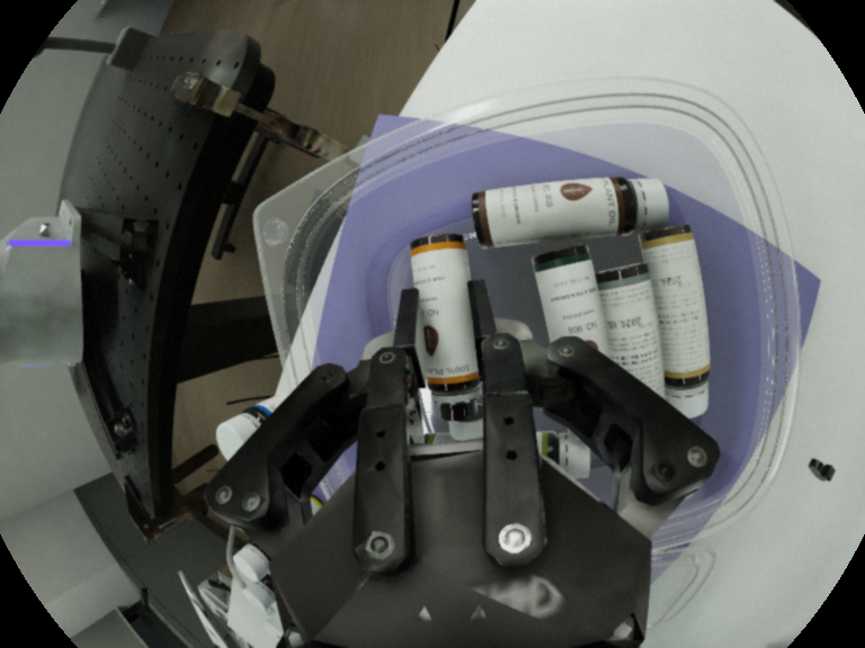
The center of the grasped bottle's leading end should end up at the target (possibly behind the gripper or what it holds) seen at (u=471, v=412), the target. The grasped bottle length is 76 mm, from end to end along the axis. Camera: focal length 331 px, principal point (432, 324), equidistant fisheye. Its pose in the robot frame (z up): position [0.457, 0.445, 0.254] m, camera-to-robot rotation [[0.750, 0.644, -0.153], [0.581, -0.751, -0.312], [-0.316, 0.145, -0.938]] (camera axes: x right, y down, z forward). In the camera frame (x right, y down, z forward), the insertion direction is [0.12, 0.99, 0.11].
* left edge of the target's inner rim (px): (451, 414)
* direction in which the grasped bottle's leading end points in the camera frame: [0.13, 0.99, 0.03]
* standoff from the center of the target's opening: 1 mm
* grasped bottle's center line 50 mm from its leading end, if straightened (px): (445, 300)

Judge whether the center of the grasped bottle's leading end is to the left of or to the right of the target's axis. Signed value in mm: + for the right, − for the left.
-6

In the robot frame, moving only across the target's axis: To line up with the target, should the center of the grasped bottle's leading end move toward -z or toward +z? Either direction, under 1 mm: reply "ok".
-z

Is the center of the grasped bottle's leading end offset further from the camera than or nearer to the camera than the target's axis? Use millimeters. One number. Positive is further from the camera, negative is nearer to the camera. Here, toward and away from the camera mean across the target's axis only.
-5

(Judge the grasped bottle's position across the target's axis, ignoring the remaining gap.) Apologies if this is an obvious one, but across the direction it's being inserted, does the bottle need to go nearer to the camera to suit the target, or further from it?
further

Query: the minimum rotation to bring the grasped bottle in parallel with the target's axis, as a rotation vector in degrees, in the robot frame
[3, 3, -2]

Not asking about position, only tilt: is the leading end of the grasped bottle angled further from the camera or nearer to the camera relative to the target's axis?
nearer

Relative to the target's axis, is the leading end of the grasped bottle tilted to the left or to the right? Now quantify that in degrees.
right, 1 degree

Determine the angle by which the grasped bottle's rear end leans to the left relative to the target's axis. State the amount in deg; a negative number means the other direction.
1

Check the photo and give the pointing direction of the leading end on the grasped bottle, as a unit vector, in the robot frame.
[0.73, -0.68, 0.07]

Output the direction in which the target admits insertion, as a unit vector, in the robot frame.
[0.71, -0.71, 0.00]
